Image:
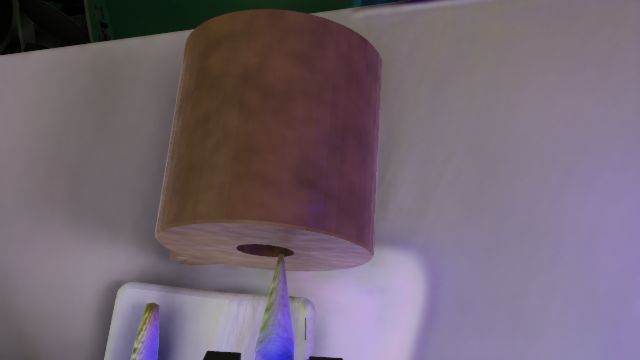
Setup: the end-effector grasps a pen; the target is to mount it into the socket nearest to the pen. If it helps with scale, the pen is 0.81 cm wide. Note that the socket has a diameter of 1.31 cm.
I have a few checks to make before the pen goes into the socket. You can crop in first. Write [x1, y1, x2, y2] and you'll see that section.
[210, 200, 370, 360]
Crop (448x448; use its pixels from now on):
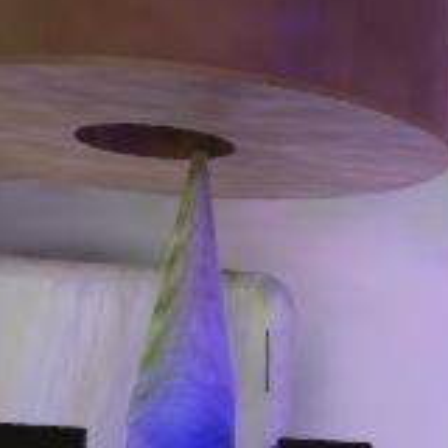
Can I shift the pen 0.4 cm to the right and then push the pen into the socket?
No. That move goes the wrong way. Swing the pen's back end 16° away from the viewer, pivoting on its leading end. Shift the pen 0.4 cm to the left. Then guide it straight in.
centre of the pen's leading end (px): (199, 155)
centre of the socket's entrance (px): (154, 142)
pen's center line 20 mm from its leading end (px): (183, 395)
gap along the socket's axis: 0.1 cm
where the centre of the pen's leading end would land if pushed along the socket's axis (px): (200, 143)
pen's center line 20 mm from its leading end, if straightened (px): (175, 410)
